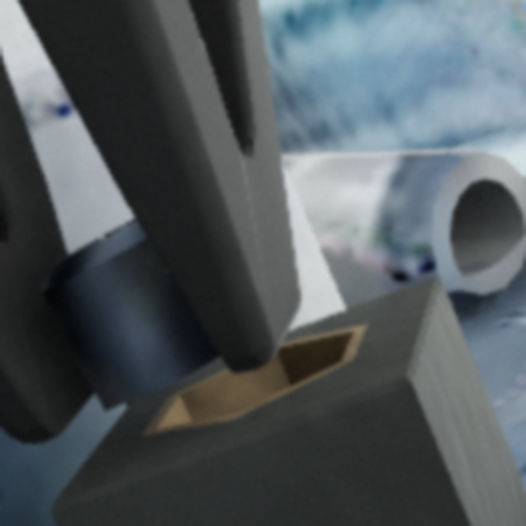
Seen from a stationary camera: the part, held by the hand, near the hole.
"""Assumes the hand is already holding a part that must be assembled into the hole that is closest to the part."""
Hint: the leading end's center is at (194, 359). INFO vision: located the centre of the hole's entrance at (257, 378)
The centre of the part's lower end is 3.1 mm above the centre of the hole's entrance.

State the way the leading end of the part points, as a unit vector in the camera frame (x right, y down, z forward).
[0.46, 0.87, 0.14]

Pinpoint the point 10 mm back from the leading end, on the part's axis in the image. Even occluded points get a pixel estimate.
(135, 253)

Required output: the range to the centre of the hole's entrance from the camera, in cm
15.0 cm

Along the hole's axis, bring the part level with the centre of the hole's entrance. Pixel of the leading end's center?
(209, 393)

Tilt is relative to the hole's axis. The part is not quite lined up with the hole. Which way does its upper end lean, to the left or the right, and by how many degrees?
To the left, 5°

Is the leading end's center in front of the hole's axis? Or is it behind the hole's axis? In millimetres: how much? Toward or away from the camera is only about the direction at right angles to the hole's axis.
behind, 2 mm

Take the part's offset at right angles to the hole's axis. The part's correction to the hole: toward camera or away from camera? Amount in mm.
Toward camera, 2 mm.

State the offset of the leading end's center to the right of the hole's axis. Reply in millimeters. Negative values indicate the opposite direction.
-4

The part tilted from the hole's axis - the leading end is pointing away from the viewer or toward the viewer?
toward

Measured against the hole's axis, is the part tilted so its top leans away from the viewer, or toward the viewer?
away
